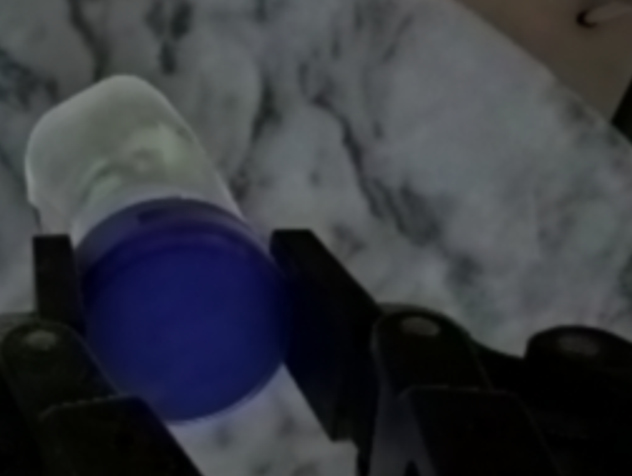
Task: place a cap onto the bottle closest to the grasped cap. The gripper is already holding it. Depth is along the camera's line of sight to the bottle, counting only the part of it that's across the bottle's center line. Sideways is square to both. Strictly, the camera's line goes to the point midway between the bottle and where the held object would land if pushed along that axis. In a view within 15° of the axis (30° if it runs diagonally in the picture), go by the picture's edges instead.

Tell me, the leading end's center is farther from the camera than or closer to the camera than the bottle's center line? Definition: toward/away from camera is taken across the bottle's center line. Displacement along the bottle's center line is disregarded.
Closer
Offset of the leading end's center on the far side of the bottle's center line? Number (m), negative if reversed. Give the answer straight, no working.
-0.0056
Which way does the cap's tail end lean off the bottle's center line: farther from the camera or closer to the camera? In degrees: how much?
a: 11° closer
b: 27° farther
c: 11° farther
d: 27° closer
c
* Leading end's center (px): (165, 291)
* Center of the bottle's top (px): (155, 269)
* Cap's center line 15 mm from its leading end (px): (179, 331)
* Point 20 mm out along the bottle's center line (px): (164, 295)
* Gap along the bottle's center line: 0.0346 m
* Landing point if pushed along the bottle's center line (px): (148, 246)
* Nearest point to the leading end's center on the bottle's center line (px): (173, 318)
